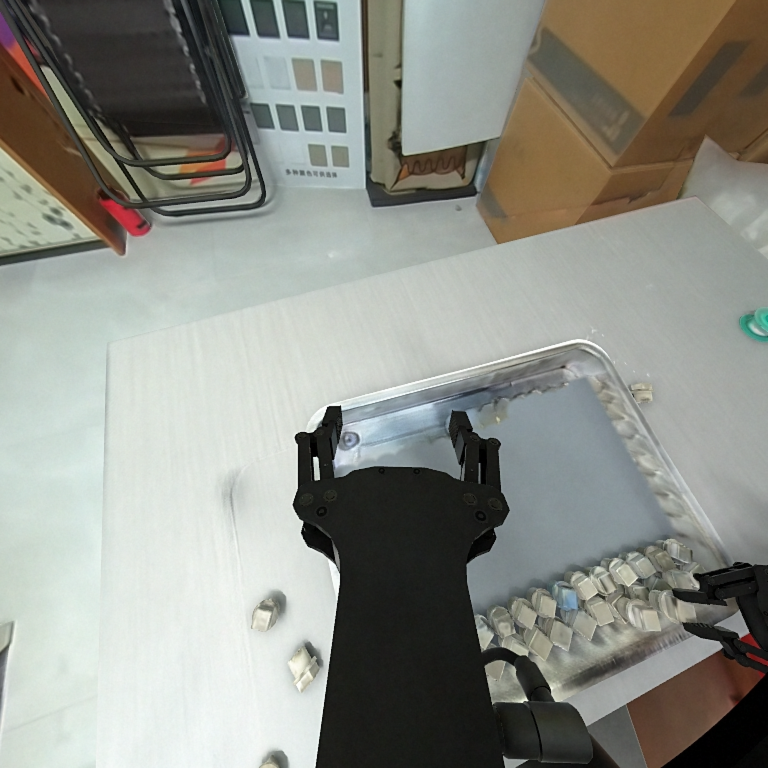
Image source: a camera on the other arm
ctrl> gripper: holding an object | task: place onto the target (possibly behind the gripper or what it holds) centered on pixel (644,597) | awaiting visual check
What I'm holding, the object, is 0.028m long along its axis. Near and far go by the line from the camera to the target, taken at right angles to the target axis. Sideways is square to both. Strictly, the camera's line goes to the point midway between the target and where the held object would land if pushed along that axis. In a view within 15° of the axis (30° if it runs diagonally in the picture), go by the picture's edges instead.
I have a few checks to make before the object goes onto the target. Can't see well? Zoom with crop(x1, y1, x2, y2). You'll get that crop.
crop(610, 550, 710, 650)
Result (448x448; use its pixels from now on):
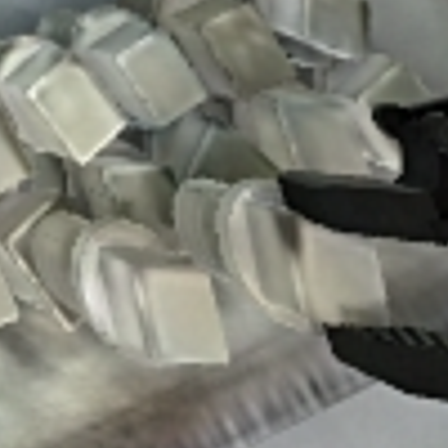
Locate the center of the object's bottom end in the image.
[211, 226]
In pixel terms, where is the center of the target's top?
[155, 212]
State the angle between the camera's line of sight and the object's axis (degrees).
43
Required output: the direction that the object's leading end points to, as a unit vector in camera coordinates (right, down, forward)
[-0.03, 0.39, 0.92]
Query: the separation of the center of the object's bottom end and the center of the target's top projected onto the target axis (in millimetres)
12
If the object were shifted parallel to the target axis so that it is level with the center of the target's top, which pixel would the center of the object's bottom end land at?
[162, 207]
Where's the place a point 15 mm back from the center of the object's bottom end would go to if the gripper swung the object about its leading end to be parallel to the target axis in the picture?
[277, 253]
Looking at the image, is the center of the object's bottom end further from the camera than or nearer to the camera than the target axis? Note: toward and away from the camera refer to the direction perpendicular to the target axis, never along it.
Further
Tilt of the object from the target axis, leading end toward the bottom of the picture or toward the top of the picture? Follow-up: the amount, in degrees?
1 degree down
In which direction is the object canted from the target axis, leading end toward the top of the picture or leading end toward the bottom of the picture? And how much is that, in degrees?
1 degree down
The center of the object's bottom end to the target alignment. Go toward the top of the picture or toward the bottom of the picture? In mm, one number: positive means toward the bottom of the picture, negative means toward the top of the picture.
2
